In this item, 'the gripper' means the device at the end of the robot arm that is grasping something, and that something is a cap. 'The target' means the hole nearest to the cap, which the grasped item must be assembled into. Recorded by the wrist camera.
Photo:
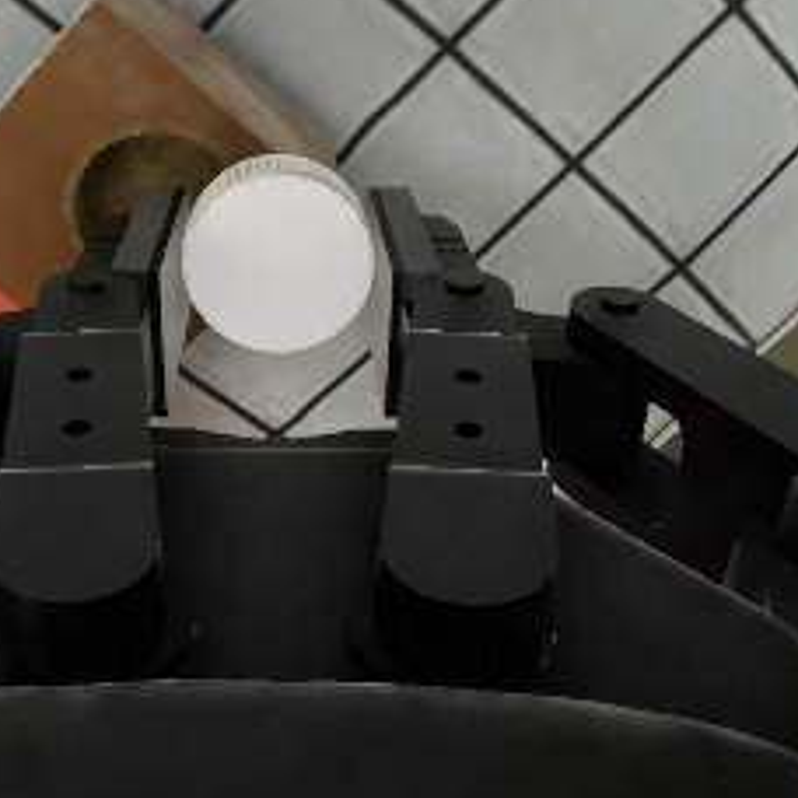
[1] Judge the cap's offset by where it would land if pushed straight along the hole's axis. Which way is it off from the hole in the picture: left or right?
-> Right
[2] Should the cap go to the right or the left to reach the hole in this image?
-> The left
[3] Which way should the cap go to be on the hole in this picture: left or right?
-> left
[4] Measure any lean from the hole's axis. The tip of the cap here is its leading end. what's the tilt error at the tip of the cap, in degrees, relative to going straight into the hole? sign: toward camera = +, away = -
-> -12°
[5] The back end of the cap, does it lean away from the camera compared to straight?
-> No
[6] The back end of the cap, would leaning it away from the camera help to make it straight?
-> Yes
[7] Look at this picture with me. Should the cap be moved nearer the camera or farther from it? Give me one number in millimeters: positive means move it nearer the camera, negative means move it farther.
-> -5.6 mm
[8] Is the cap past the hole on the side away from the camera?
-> No
